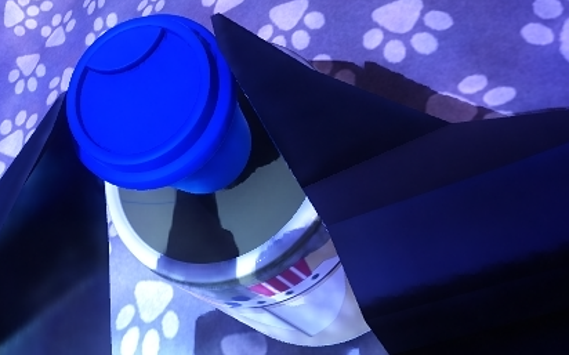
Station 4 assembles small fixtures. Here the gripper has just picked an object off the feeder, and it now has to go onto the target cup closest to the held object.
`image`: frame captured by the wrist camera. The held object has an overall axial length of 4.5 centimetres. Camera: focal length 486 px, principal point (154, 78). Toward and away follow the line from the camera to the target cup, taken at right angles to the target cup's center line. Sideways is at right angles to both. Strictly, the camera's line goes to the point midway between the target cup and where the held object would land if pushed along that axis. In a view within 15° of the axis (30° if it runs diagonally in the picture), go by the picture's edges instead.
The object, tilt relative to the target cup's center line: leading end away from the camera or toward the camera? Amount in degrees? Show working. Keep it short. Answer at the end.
If it were straight, the object would be seen about 38° from end-on
It's seen about 24° from end-on
Its back end leans 38 - 24 = 14° toward the camera, so its leading end points away from the camera
Answer: 14 degrees away
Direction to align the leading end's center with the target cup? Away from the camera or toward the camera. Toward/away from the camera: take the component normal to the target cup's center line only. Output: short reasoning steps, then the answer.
Leading end at (204, 145), target cup at (207, 147)
Gap along the axis ≈ 7.8 mm
Pushed straight on, it lands at (217, 155)
Its miss has a component of 13.2 px toward the camera
Scale that way ≈ 2.8 px/mm
Offset = 13.2 / 2.8 = 4.7 mm
Answer: Away
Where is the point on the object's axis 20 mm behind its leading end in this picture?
(178, 123)
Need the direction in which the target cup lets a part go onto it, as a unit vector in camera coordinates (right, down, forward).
[0.56, 0.47, 0.68]
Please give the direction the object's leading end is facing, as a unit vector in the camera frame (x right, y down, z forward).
[0.40, 0.38, 0.83]
